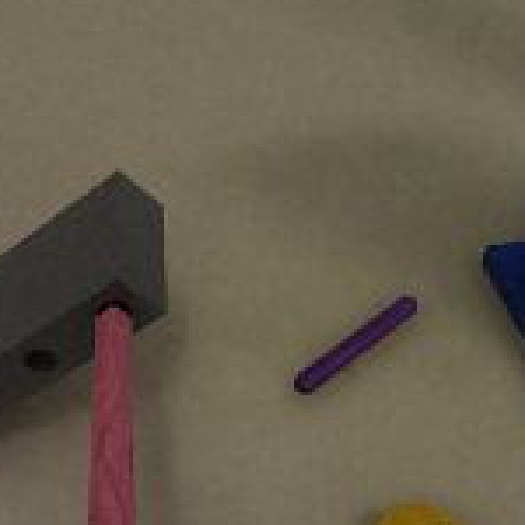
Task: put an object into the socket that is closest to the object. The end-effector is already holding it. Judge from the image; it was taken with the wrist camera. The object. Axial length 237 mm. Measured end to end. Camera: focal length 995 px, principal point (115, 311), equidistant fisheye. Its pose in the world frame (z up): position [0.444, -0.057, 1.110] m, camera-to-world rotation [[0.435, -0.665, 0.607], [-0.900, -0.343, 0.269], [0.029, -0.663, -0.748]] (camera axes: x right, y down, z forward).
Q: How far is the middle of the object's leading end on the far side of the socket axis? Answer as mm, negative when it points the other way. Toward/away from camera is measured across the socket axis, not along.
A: -2.2

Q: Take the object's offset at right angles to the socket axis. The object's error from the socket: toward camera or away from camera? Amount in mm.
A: Toward camera, 2.2 mm.

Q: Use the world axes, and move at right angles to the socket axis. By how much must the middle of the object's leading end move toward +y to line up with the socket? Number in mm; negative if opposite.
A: -0.5

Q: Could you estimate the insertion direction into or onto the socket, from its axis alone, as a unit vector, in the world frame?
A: [0.91, 0.42, 0.00]

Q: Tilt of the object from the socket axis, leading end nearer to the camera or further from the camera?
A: further

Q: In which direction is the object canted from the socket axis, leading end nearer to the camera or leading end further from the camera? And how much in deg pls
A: 20 deg further

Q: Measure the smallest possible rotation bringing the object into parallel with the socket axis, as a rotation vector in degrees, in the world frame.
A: [8, -18, 0]

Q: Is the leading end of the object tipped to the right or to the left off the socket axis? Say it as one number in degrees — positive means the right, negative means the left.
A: 0

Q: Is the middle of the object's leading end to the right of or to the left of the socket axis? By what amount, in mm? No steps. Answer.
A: 0.5 mm left

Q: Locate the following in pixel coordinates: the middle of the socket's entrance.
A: (115, 314)

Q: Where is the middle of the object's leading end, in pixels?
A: (113, 311)

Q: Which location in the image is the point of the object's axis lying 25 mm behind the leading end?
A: (113, 361)

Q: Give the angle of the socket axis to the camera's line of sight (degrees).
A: 49

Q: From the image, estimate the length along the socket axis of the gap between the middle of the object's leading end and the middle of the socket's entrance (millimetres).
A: 1.1

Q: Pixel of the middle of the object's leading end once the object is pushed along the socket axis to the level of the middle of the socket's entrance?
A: (113, 308)

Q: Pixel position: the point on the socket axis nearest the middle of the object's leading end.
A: (115, 317)

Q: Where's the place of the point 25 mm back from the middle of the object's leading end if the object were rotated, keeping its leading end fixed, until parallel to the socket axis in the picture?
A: (112, 387)
